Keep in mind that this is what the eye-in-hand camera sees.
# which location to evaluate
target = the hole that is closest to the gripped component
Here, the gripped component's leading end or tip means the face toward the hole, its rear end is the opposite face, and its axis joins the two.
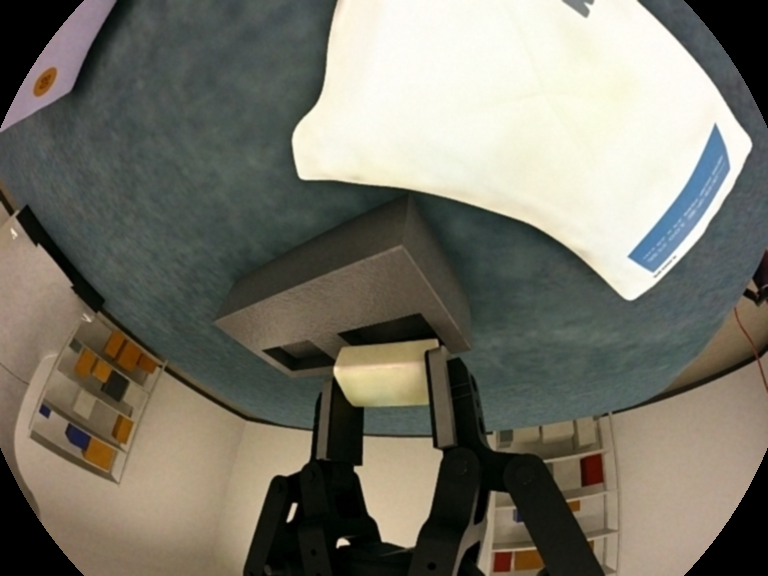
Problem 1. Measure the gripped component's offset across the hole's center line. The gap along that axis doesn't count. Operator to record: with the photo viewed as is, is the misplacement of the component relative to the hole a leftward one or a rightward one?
Rightward

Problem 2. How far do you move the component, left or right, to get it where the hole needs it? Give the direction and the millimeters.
2.9 mm left

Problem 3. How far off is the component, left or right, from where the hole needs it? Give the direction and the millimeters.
2.9 mm right

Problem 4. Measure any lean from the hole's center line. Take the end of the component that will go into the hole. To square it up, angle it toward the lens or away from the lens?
Toward the lens

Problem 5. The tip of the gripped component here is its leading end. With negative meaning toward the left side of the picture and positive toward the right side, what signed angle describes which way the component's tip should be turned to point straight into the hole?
-2.3°

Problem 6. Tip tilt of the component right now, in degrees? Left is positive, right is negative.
-2.3°

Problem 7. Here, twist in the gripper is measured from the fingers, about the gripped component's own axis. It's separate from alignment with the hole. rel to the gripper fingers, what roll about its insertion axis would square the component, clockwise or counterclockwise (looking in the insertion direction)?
counterclockwise

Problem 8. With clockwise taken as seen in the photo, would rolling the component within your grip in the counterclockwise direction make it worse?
No

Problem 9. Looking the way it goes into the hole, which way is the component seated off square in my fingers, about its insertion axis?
Clockwise

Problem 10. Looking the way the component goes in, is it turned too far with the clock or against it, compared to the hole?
With it
